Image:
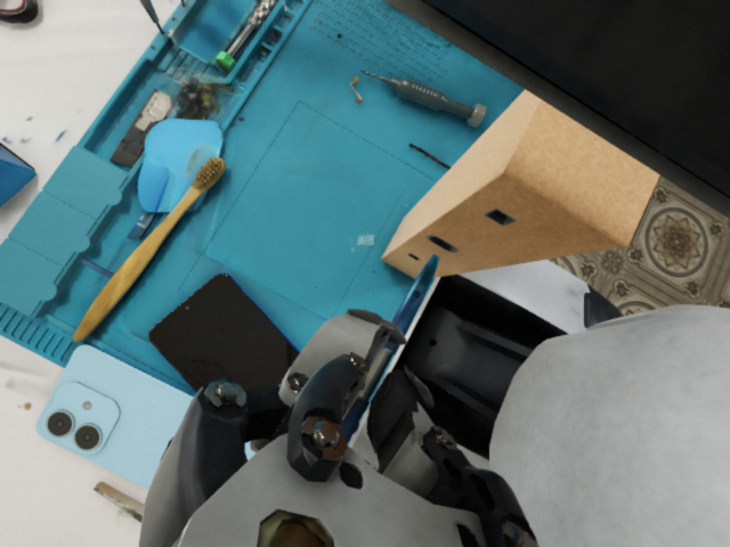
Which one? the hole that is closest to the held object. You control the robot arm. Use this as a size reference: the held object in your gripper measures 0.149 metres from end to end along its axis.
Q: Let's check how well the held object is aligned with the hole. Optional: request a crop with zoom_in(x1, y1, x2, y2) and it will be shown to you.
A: zoom_in(380, 220, 500, 340)
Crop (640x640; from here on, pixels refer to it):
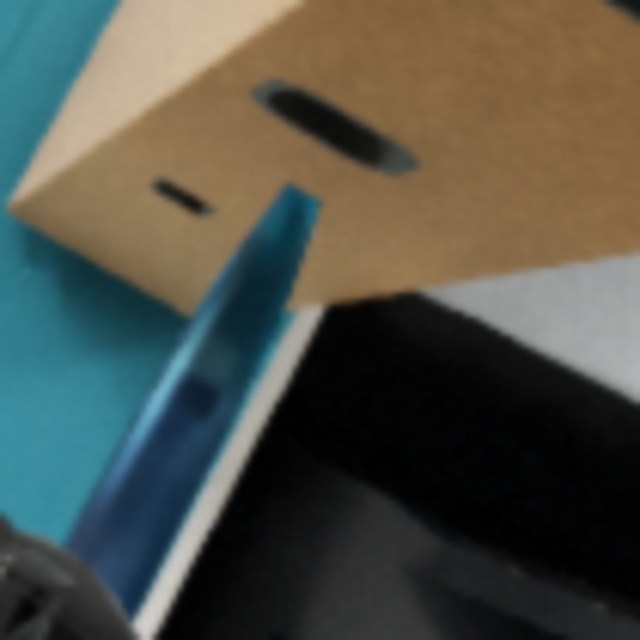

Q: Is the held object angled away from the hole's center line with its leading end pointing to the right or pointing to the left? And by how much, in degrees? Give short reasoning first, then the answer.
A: Leading end at (304, 192)
30 mm back along its center line: (143, 496)
If it were straight, that would be at (143, 495)
The difference has a component of 0.1 px to the right
At about 11.9 px/mm, that's 0.1 / 11.9 = 0.0 mm
Its tail end leans asin(0.0 / 30) = 0° that way
Final answer: 0°

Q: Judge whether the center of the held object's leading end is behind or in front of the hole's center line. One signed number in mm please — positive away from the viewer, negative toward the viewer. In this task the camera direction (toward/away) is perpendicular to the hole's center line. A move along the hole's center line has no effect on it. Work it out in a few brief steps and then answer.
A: Leading end at (304, 192), hole at (333, 128)
Gap along the axis ≈ 7.3 mm
Pushed straight in, it lands at (342, 121)
Its miss has a component of 10.1 px toward the viewer
Scale that way ≈ 3.6 px/mm
Offset = 10.1 / 3.6 = 2.8 mm
Final answer: -2.8

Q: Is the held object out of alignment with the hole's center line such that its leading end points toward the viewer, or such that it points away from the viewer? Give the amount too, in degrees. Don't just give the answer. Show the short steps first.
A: If it were straight, the held object would be seen about 74° from end-on
It's seen about 76° from end-on
Its tail end leans 76 - 74 = 2° away from the viewer, so its leading end points toward the viewer
Final answer: Toward, 2°

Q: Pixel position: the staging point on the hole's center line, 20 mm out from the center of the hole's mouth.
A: (230, 323)

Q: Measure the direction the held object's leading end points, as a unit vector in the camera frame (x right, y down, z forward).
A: [0.48, -0.87, 0.09]

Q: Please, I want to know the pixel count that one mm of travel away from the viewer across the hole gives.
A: 3.5

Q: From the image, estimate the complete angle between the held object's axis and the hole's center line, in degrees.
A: 1°
